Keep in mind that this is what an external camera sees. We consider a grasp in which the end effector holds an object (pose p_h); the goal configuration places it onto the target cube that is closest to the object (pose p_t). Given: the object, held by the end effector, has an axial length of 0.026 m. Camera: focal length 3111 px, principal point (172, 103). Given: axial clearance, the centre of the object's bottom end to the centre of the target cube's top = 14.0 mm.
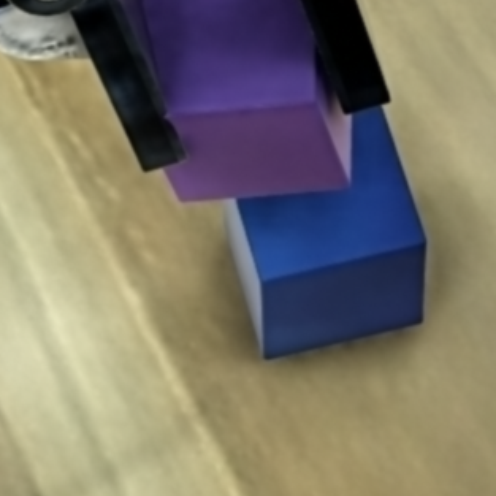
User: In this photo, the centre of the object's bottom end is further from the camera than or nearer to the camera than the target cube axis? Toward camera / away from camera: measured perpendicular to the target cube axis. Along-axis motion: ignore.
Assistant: further

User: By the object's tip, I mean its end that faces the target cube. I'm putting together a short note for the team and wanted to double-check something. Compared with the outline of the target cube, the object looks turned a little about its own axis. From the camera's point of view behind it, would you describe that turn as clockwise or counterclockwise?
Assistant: Clockwise

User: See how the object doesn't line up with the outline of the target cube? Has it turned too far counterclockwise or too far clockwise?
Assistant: clockwise

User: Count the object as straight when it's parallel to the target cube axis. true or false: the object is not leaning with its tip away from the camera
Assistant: false

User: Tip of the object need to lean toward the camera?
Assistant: Yes

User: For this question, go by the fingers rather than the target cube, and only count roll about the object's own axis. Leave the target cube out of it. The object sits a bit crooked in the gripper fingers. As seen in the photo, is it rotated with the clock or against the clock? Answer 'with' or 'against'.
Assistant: with

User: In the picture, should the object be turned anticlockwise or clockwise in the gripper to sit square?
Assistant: anticlockwise

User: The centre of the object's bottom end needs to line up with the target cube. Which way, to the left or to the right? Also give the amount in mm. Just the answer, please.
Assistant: 8.0 mm right

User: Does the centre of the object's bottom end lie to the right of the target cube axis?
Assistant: no

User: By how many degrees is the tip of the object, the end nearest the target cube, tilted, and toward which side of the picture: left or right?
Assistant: 11.3° to the right

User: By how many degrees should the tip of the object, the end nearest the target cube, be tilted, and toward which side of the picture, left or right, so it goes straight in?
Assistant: 11.3° to the left
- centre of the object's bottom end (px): (266, 120)
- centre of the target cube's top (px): (321, 190)
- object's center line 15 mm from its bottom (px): (243, 68)
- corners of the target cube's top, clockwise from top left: (217, 138), (382, 100), (429, 243), (259, 283)
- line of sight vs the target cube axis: 30.5°
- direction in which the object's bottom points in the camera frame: [0.24, 0.50, 0.84]
